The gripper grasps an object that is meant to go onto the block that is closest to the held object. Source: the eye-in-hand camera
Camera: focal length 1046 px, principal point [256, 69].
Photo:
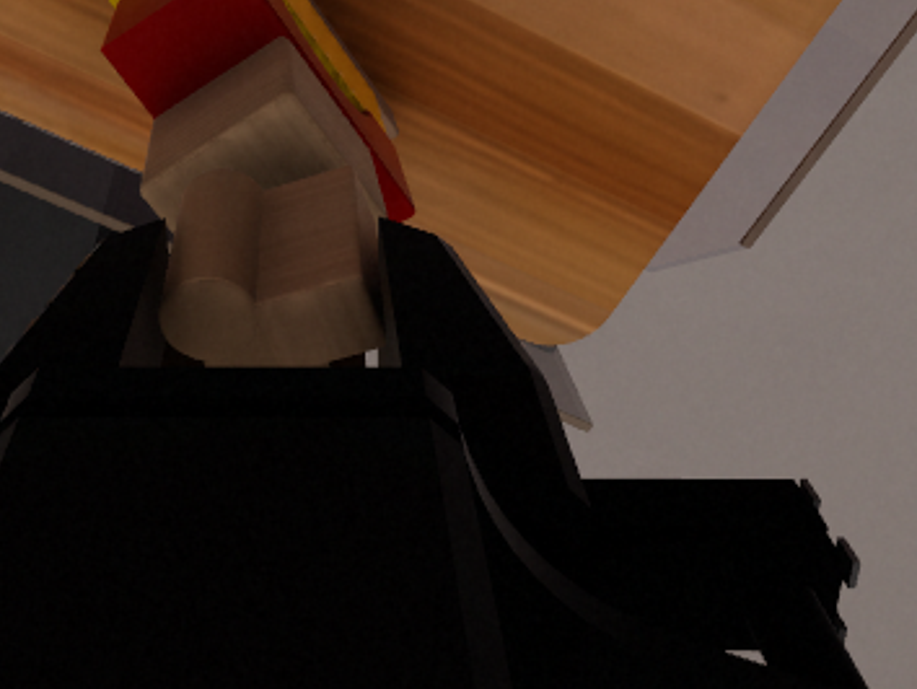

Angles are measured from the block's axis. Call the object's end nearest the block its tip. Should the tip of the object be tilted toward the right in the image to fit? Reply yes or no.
no
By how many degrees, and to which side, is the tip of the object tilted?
3° to the right
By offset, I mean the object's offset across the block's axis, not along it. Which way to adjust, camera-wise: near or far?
Far.
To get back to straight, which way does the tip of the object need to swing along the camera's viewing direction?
Away from the camera
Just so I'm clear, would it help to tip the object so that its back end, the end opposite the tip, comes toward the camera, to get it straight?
Yes
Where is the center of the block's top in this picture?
[265, 212]
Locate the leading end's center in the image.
[276, 247]
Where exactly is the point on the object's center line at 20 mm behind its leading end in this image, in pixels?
[272, 339]
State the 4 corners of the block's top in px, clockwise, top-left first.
[135, 193], [291, 92], [393, 231], [242, 321]
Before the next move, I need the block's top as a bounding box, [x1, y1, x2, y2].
[135, 92, 393, 321]
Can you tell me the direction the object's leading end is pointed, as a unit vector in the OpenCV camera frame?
[0.04, -0.42, 0.91]
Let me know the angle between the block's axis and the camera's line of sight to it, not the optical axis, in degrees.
29 degrees
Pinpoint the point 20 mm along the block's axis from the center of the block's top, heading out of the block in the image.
[268, 282]
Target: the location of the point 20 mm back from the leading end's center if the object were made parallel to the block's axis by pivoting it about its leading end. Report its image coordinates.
[280, 331]
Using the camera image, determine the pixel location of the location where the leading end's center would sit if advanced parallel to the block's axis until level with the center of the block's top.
[273, 198]
